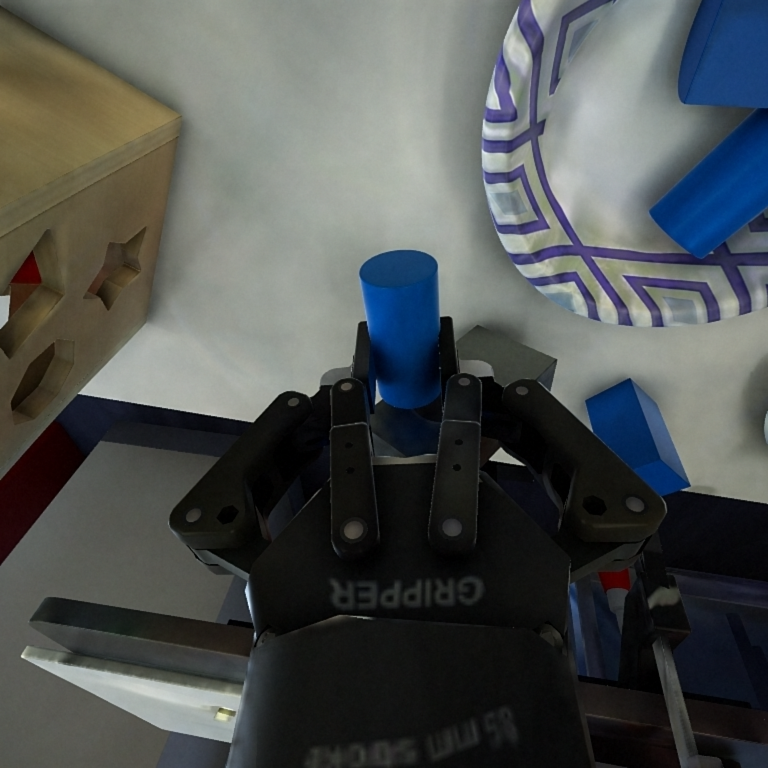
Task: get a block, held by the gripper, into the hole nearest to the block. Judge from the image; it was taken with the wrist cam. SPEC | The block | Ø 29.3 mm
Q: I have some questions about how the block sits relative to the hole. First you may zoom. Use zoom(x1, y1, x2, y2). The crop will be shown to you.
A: zoom(310, 260, 540, 490)
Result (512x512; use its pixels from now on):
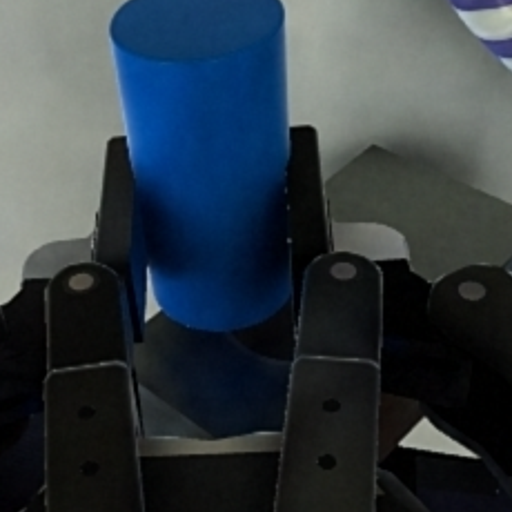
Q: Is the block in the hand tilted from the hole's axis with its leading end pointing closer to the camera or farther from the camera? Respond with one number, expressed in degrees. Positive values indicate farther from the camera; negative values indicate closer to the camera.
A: -1
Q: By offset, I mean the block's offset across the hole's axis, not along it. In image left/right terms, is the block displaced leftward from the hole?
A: Yes
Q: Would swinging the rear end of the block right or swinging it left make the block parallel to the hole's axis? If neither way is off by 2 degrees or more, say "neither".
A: neither
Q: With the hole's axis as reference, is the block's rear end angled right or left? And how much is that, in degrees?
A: left, 1 degree
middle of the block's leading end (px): [222, 281]
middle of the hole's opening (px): [295, 308]
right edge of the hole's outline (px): [367, 305]
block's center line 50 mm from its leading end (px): [201, 68]
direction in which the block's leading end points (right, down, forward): [0.11, 0.74, 0.67]
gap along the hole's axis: 9.6 mm
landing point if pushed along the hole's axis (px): [225, 313]
